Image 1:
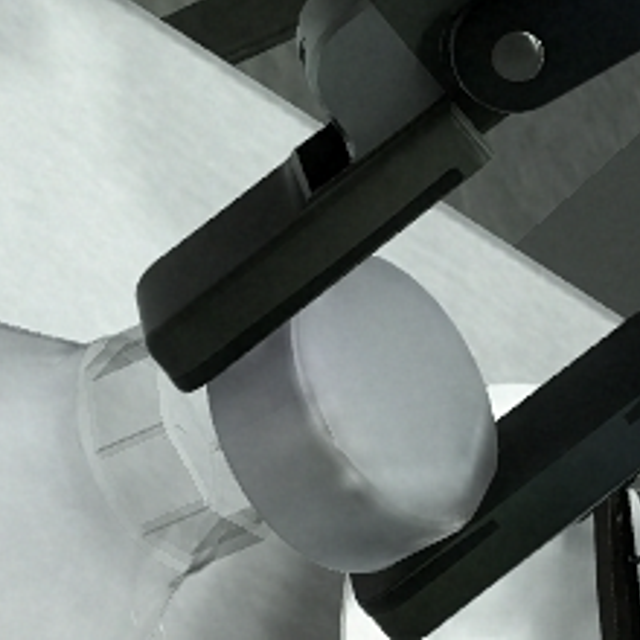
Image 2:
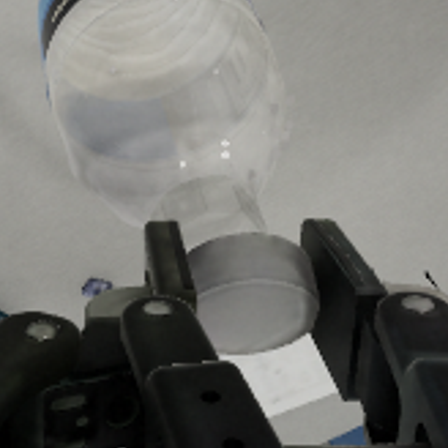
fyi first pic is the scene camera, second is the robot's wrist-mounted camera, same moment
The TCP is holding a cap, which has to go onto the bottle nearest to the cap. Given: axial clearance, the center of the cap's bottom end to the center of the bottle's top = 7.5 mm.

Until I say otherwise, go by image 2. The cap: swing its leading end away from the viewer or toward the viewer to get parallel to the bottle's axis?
away
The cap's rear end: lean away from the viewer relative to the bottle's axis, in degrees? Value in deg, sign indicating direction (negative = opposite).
4
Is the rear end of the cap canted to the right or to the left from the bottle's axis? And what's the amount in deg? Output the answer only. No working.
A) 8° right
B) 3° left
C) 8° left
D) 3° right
C
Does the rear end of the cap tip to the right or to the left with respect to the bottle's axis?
left
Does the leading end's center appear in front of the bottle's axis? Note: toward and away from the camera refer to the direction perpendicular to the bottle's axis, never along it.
no
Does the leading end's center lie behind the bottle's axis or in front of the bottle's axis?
behind
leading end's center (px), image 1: (307, 435)
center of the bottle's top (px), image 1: (224, 421)
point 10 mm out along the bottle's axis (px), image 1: (309, 384)
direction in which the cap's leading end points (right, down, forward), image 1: [-0.72, 0.41, 0.56]
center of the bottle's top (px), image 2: (213, 245)
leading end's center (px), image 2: (240, 272)
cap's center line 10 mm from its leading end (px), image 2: (246, 313)
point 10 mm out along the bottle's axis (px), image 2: (224, 279)
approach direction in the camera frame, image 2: [-0.14, -0.67, 0.73]
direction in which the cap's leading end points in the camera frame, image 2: [-0.02, -0.76, 0.65]
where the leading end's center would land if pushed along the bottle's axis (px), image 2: (231, 247)
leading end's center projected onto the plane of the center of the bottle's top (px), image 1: (244, 462)
